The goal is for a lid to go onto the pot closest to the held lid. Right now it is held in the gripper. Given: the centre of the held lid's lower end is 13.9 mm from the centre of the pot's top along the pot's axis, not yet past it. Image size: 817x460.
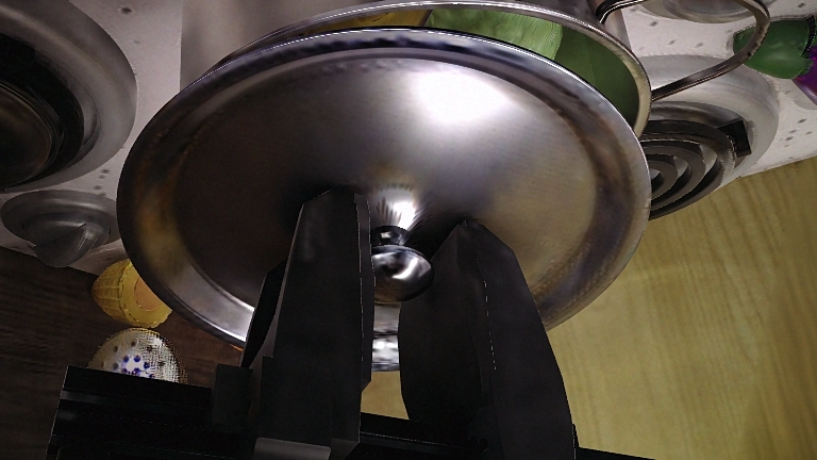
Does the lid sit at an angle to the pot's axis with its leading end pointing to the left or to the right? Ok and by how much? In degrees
2° right

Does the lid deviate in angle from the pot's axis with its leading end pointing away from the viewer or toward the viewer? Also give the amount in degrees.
17° away

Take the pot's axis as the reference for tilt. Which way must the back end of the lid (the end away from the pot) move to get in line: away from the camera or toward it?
Away from the camera
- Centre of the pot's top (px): (412, 153)
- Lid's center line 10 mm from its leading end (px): (388, 261)
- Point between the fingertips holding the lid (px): (384, 245)
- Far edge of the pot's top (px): (418, 239)
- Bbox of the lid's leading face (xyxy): [159, 39, 610, 337]
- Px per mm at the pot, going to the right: 5.0
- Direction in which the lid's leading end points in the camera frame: [-0.05, -0.77, 0.63]
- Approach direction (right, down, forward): [-0.10, -0.92, 0.38]
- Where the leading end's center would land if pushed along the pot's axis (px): (381, 154)
